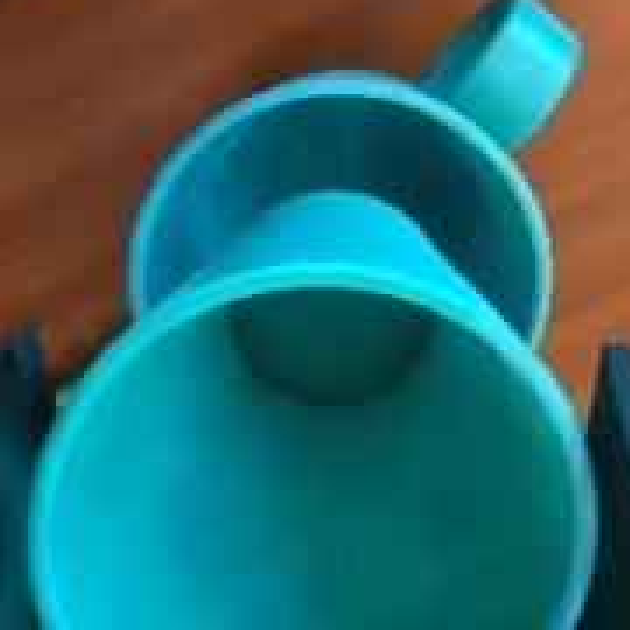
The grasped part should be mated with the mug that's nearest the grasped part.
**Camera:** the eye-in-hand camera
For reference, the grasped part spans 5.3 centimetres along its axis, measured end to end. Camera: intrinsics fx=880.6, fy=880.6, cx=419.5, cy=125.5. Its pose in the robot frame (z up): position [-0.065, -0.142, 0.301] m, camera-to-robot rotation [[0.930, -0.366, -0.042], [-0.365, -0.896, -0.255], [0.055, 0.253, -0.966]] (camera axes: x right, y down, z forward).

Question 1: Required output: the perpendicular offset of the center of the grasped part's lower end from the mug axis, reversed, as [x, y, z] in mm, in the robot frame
[0.7, -0.9, 0.0]
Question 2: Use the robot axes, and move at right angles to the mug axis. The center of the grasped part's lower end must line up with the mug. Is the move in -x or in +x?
+x
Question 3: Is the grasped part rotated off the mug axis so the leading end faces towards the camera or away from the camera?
away
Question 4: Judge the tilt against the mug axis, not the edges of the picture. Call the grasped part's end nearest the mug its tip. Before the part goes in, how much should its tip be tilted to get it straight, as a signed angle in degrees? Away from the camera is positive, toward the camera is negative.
-7°
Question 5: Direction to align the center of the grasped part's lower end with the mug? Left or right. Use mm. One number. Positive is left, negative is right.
-1.1
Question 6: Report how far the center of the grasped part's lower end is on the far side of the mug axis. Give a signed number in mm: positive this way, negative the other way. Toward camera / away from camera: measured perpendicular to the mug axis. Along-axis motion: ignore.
-0.5
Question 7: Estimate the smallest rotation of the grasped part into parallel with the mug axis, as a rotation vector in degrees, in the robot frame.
[6, -4, 0]
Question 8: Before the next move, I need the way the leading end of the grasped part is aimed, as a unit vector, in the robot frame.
[-0.06, -0.10, -0.99]
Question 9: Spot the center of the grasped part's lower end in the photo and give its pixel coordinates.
[333, 300]
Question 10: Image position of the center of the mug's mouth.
[342, 288]
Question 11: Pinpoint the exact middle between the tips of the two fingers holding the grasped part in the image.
[326, 417]
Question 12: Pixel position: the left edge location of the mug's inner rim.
[140, 275]
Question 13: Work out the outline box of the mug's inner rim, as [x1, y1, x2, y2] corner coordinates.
[140, 95, 538, 461]
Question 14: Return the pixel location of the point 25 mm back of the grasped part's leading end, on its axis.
[328, 380]
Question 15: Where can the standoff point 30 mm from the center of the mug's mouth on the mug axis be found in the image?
[333, 412]
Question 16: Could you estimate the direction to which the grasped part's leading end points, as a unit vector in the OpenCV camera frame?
[-0.08, -0.14, 0.99]
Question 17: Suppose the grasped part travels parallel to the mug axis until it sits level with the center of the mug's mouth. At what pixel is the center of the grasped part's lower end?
[334, 285]
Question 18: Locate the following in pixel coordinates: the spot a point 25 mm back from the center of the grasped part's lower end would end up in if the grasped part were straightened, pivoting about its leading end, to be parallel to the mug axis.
[324, 405]
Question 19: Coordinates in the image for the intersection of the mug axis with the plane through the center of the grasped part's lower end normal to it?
[341, 303]
